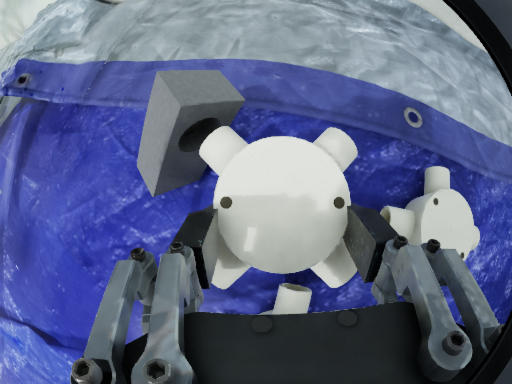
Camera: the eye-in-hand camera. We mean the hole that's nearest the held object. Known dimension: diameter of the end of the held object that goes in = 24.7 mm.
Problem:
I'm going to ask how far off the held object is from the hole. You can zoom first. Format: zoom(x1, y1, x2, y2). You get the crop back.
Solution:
zoom(110, 40, 370, 300)
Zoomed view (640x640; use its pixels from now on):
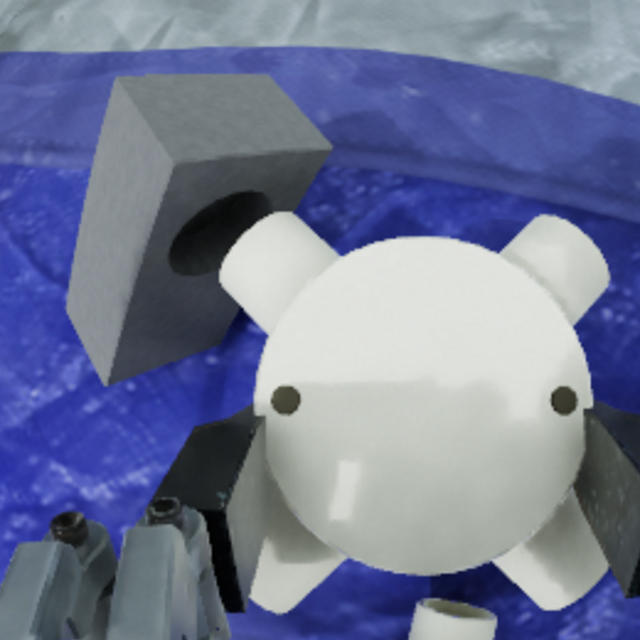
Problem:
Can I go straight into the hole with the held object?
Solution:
No. Tilt the held object's tail end 9 degrees left and 4 degrees to the near side, pivoting on its leading end. Move the held object 5.2 mm left. Then slide it straight in.
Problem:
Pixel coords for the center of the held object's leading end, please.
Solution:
[257, 249]
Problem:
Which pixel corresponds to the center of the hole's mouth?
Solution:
[222, 235]
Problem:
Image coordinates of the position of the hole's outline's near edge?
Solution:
[202, 208]
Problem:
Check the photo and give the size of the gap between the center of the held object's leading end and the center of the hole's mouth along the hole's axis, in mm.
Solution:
8.1 mm
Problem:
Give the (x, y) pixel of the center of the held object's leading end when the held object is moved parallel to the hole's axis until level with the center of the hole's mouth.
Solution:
[240, 226]
